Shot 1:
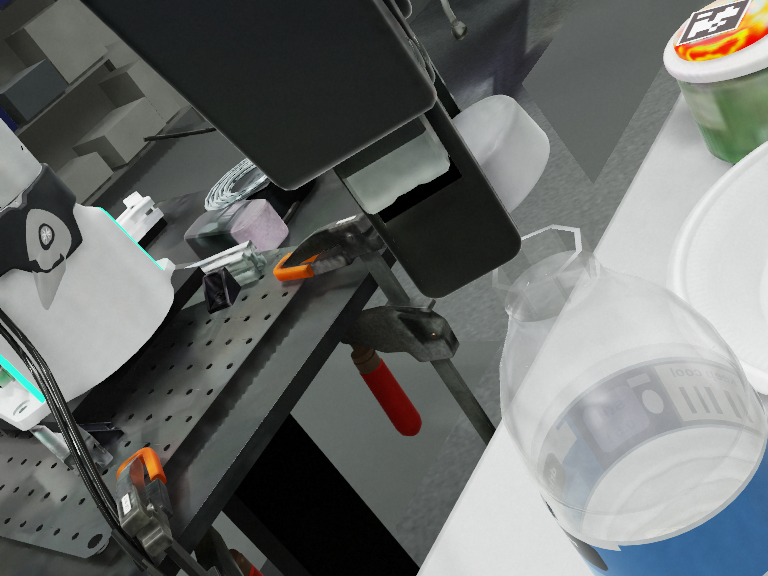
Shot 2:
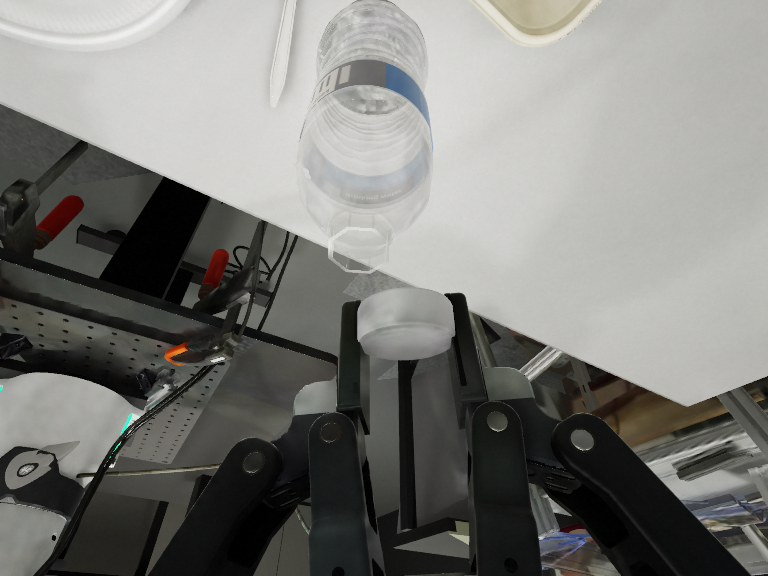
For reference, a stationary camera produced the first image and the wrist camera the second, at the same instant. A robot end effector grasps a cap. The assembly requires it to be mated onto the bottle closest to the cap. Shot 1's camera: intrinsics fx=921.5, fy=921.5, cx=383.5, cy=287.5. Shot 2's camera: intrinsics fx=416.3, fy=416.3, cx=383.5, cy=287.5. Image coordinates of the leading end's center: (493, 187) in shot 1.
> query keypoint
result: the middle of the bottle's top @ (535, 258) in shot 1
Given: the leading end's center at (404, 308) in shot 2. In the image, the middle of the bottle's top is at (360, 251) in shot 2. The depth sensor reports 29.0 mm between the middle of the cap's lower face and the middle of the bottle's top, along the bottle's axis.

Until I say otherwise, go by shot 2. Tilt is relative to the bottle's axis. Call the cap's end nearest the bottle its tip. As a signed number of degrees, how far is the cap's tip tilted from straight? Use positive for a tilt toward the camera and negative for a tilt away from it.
+12°
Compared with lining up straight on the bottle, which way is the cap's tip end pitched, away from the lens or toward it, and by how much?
Toward the lens, 12°
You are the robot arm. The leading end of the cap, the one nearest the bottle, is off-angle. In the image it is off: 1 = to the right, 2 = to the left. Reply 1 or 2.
2
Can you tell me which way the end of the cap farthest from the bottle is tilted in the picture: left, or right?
Right
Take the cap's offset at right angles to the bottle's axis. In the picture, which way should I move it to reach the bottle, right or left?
left
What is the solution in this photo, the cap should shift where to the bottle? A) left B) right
A
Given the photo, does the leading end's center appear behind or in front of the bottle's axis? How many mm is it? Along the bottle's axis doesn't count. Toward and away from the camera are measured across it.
3.0 mm in front
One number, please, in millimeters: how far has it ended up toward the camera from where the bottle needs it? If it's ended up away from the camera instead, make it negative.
+3.0 mm
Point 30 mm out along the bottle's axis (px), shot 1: (476, 156)
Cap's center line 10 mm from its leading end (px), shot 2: (406, 338)
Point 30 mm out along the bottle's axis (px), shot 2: (355, 316)
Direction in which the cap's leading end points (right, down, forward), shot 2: [-0.03, -0.87, 0.49]
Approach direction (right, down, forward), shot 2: [0.01, -0.75, 0.67]
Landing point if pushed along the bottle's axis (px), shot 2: (402, 246)
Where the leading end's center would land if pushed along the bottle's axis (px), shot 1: (554, 289)
